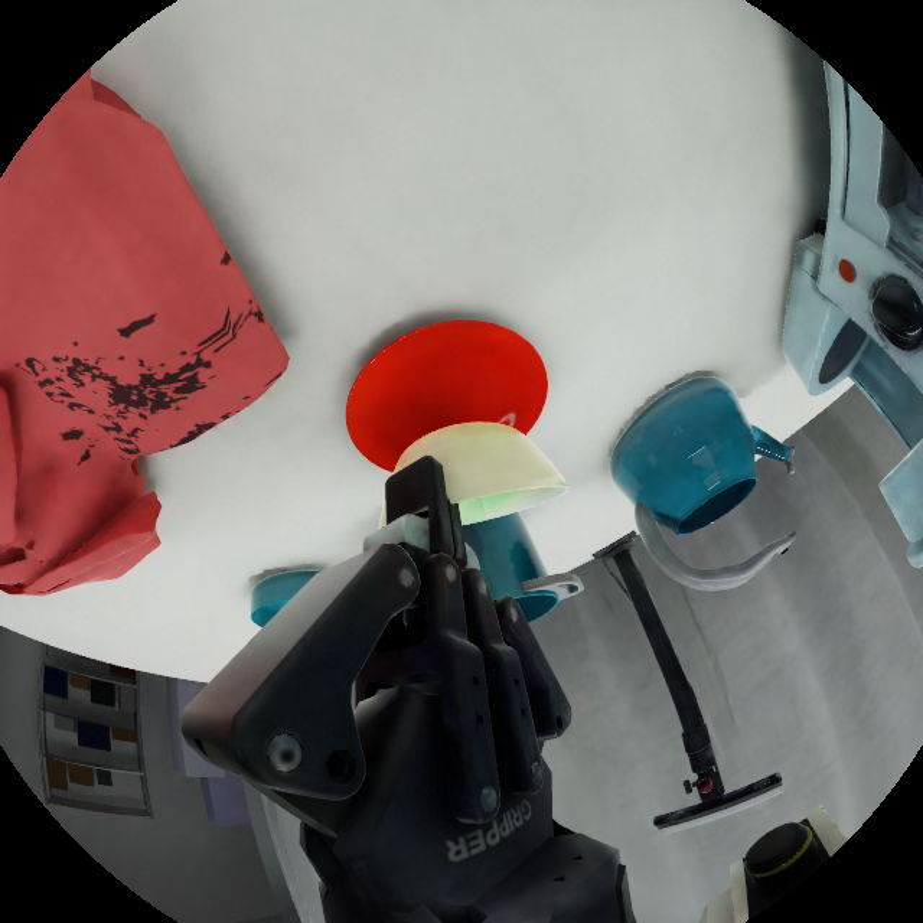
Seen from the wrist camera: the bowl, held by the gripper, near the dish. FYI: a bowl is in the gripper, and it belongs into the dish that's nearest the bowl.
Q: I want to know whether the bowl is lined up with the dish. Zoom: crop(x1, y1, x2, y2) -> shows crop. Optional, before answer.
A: crop(280, 220, 580, 520)
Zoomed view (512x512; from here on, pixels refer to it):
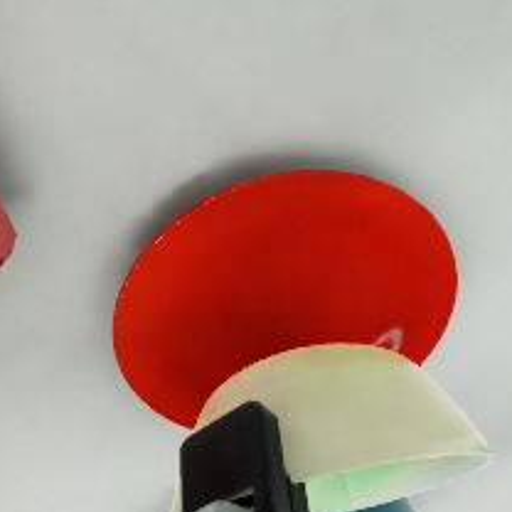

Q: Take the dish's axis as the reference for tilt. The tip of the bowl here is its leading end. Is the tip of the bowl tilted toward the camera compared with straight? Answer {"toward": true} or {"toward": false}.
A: {"toward": true}

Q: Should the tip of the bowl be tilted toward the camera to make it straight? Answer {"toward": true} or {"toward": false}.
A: {"toward": false}

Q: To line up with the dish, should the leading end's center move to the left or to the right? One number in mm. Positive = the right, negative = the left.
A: -0.3

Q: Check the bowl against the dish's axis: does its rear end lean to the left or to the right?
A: Left

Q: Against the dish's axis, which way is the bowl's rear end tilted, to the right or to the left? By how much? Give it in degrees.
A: 6° left

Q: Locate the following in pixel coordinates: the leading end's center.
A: [303, 366]

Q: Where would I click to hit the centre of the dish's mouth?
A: [288, 327]

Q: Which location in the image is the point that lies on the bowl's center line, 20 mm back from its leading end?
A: [319, 439]

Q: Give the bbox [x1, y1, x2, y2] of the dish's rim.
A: [133, 196, 430, 425]

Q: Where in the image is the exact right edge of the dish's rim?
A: [432, 278]

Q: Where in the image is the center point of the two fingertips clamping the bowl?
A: [238, 432]

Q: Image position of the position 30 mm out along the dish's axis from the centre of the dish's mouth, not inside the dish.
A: [316, 409]

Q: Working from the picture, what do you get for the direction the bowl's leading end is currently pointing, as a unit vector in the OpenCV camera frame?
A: [-0.21, -0.94, 0.26]

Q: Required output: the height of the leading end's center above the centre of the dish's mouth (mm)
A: 15.8

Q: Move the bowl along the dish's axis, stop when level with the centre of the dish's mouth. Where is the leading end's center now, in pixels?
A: [288, 326]
